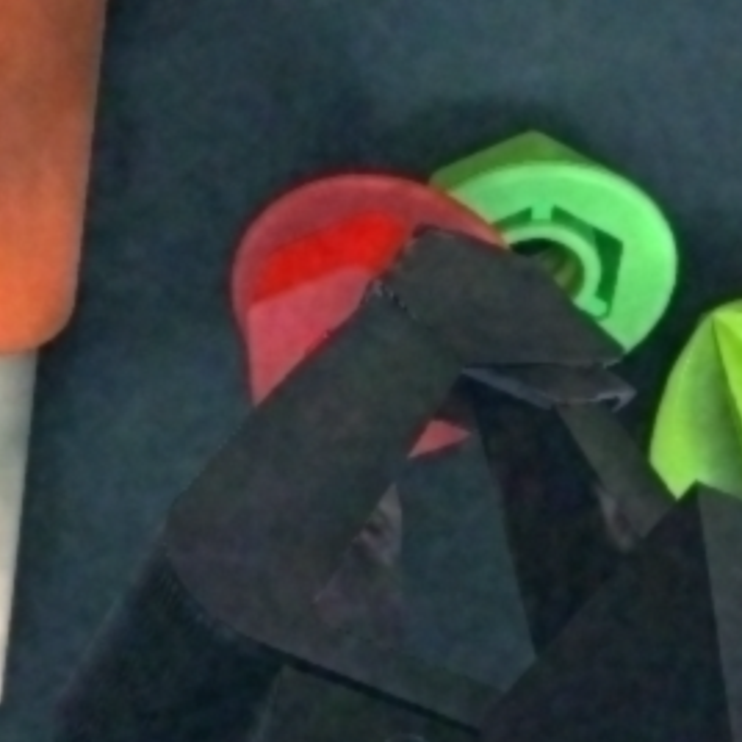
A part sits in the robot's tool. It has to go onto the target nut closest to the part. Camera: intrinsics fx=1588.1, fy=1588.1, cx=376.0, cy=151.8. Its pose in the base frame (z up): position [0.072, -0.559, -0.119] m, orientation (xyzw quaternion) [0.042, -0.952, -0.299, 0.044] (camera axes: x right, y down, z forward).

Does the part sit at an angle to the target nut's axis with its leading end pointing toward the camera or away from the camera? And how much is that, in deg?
7 deg away
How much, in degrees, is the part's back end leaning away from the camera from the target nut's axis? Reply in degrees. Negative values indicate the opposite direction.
-7
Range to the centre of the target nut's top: 19.0 cm
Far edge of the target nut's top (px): [547, 390]
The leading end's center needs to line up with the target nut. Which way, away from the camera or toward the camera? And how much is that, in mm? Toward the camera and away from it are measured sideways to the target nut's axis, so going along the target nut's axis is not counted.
7.8 mm away
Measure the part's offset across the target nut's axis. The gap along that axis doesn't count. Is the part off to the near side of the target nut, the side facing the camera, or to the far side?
near
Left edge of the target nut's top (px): [389, 308]
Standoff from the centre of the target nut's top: 7.9 mm
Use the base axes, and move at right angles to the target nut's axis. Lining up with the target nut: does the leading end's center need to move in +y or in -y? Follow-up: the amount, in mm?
3.1 mm +y
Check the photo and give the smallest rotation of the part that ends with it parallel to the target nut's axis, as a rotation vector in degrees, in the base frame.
[-3, -16, 0]
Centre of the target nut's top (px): [534, 285]
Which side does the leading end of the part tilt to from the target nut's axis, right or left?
Right
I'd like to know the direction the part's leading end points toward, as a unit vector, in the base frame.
[-0.27, 0.05, -0.96]
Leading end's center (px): [383, 302]
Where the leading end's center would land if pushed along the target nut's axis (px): [379, 258]
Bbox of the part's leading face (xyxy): [235, 169, 536, 423]
